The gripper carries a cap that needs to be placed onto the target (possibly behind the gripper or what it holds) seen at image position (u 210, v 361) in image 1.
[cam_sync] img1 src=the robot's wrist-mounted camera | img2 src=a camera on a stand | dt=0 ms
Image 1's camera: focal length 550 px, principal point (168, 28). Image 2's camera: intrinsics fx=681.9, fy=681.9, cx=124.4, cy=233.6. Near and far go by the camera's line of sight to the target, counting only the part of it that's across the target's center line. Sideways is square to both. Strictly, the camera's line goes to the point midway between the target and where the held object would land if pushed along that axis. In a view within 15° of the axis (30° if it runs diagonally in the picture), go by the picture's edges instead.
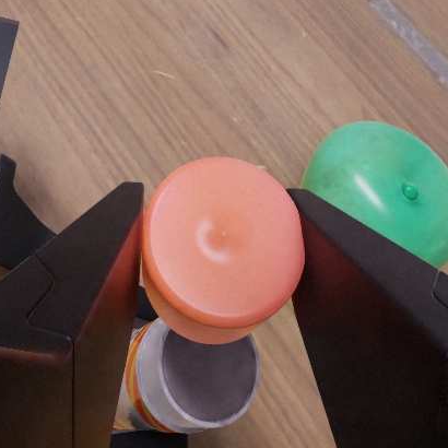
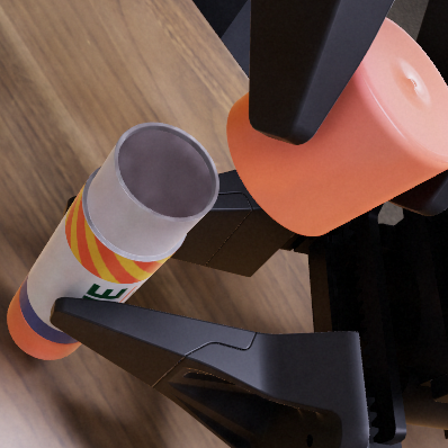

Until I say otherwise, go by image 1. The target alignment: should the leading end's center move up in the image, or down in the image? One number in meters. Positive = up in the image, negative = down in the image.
-0.0165
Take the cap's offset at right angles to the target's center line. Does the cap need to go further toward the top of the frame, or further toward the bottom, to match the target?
Further toward the bottom
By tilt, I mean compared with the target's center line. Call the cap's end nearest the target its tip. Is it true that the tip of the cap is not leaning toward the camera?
Yes
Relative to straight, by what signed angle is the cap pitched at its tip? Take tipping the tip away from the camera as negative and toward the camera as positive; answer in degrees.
-13.5°
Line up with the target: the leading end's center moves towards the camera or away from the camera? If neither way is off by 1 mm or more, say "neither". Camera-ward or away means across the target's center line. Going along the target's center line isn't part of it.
away
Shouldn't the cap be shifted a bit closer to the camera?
No
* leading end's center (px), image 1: (210, 265)
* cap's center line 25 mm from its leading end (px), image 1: (224, 233)
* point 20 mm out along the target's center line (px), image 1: (243, 353)
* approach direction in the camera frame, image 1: [-0.27, 0.56, 0.79]
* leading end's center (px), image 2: (285, 164)
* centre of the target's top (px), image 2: (168, 169)
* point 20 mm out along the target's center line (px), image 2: (212, 114)
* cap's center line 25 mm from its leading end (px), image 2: (412, 82)
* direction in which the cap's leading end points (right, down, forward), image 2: [-0.58, 0.40, 0.71]
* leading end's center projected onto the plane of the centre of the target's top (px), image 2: (209, 236)
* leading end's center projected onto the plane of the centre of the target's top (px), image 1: (172, 291)
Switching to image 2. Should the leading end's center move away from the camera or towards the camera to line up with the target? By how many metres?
away, 0.0060 m
